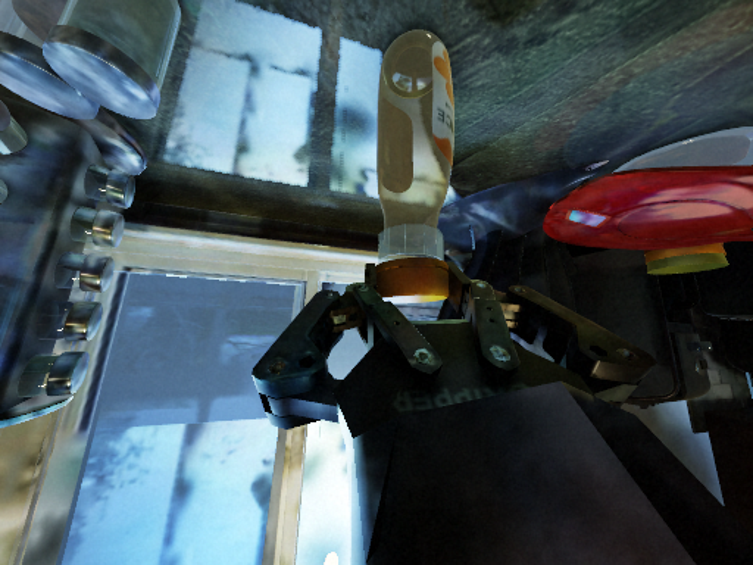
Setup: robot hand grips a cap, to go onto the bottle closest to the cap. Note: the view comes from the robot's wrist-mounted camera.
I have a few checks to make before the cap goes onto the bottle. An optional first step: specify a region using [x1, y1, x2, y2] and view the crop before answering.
[330, 190, 480, 340]
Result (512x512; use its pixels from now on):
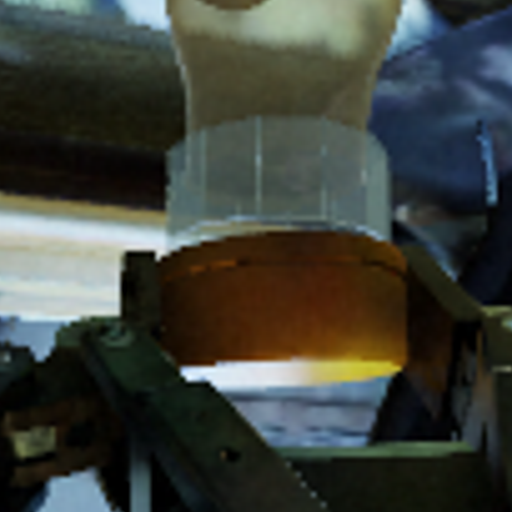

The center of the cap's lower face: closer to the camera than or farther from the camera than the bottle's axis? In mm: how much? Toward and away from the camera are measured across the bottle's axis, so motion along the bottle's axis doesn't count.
Unclear from this view: somewhere between 7.0 mm closer and 10.0 mm farther. I'd look again from closer, or from another side.

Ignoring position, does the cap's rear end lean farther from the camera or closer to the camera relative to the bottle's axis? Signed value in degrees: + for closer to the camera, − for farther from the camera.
0

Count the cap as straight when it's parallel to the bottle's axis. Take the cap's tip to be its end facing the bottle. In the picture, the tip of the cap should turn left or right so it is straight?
right

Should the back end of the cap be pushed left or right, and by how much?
Left, 3°

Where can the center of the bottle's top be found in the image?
(273, 250)

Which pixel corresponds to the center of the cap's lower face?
(273, 267)

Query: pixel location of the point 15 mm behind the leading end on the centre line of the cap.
(276, 335)

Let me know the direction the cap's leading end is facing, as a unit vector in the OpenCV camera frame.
[-0.02, -0.98, 0.20]

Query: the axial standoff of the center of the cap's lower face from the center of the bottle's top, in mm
3.6

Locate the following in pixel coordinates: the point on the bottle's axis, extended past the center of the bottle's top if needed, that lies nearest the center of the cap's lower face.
(273, 267)

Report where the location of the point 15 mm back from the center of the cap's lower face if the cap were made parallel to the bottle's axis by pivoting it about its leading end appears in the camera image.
(272, 335)

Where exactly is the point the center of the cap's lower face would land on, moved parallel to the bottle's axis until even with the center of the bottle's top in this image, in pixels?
(273, 250)
